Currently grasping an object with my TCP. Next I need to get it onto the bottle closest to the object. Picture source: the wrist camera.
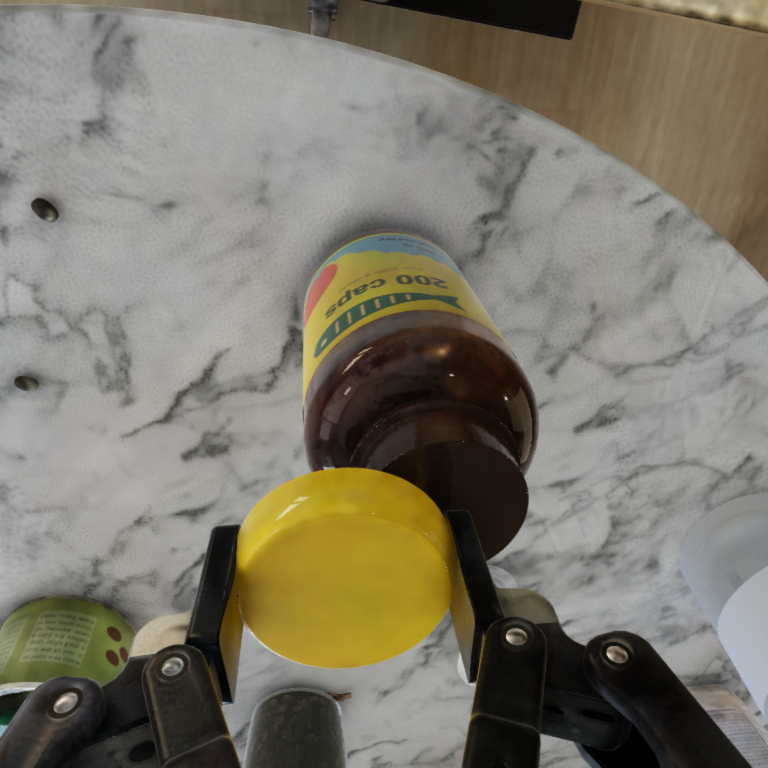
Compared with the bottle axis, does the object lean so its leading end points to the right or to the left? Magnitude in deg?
1 degree right
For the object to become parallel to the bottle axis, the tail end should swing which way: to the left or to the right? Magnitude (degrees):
1 degree right
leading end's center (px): (344, 554)
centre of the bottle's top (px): (445, 512)
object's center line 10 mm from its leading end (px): (345, 582)
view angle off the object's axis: 43 degrees
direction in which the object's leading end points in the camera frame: [-0.10, -0.47, 0.88]
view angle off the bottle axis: 42 degrees
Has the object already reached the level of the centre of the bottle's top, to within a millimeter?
no
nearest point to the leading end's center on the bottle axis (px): (454, 543)
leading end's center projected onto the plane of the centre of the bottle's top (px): (341, 522)
